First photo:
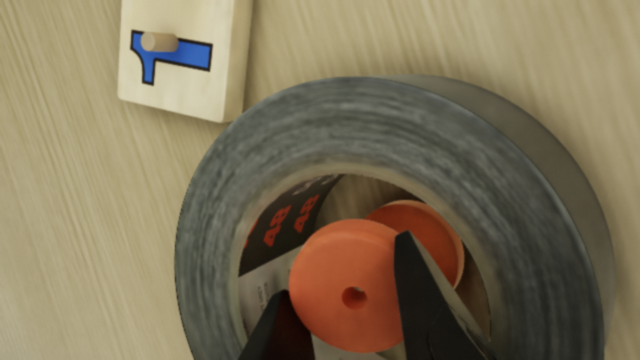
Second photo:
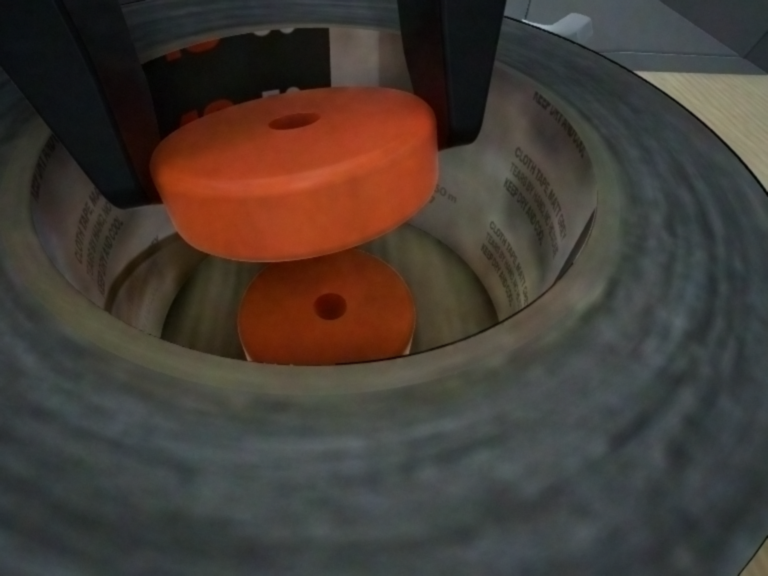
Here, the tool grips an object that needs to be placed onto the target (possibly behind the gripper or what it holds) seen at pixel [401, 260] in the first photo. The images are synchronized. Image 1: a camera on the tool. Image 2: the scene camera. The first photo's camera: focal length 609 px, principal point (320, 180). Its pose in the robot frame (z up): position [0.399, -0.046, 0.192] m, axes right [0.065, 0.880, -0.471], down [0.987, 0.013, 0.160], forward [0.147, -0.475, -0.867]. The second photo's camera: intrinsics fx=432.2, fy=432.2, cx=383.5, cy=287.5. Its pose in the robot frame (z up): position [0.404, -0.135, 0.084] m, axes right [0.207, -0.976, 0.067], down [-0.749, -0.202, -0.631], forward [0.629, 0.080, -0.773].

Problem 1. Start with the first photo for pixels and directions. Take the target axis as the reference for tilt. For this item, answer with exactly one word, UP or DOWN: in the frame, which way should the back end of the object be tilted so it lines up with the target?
UP
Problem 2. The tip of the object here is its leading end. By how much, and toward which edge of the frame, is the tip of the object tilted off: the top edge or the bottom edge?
9° toward the top edge
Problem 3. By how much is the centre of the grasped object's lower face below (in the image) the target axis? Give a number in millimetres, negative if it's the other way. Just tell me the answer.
-4
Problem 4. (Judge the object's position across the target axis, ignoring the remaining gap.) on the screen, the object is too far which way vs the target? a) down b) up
b
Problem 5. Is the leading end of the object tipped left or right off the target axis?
left
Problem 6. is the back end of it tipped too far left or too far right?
right
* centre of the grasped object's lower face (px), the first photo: (360, 277)
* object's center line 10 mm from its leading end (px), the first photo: (353, 295)
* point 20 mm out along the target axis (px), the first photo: (377, 278)
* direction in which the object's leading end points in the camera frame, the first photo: [0.25, -0.33, 0.91]
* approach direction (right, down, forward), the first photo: [0.47, -0.16, 0.87]
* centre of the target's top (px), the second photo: (328, 305)
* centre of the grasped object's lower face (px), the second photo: (309, 192)
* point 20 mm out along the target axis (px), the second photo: (324, 236)
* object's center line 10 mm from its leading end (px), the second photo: (293, 122)
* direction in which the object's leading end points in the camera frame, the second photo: [0.11, 0.78, 0.61]
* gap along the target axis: 32 mm
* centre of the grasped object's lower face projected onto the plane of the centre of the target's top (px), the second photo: (320, 321)
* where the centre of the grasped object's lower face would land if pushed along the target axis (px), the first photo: (401, 248)
